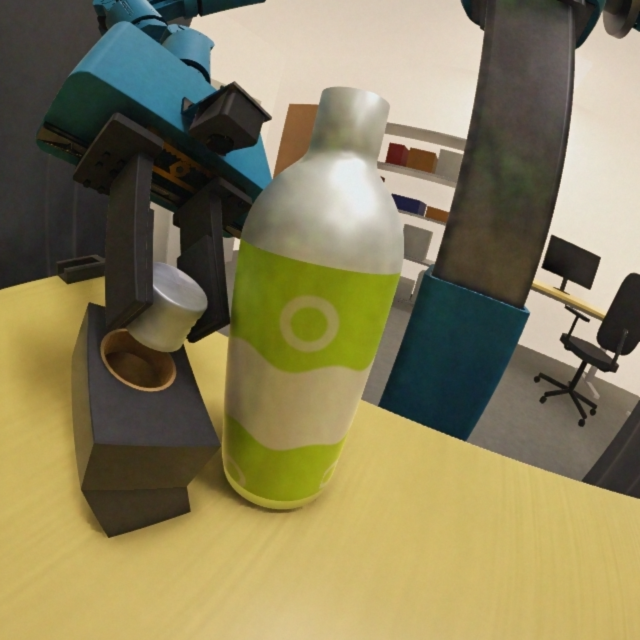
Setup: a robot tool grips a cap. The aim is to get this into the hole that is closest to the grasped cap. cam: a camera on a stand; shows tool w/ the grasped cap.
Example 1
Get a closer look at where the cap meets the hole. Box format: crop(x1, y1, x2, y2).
crop(30, 230, 210, 410)
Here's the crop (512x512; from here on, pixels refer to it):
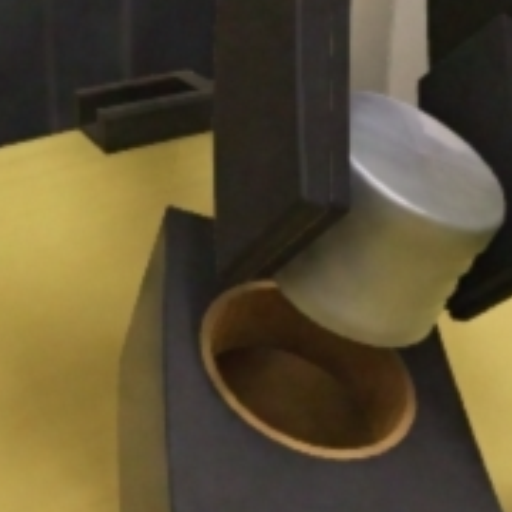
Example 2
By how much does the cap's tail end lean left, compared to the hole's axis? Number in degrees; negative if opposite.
-3
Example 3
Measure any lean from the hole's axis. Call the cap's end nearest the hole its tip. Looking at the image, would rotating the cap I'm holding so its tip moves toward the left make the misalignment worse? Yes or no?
Yes
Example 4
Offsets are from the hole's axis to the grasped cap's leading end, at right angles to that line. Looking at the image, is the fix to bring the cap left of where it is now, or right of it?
The fix is to bring it right.
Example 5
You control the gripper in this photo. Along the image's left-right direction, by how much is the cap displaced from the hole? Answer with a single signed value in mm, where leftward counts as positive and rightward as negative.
+1 mm
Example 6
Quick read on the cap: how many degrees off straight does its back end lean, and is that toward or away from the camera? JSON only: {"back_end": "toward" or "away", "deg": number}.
{"back_end": "away", "deg": 2}
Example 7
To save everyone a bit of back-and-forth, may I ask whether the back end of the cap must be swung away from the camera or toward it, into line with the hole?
Toward
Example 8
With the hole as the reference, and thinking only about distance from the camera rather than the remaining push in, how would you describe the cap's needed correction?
Closer to the camera
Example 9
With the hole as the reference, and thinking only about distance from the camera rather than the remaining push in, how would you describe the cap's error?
Further from the camera than the target
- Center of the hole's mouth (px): (310,363)
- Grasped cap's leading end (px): (345,278)
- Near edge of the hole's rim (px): (279,433)
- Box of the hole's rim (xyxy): [209, 288, 406, 449]
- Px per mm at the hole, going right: 6.6
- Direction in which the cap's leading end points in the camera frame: [-0.64, 0.74, 0.21]
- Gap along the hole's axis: 16 mm
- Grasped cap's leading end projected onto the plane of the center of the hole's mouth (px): (307,355)
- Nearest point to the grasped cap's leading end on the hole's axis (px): (348,286)
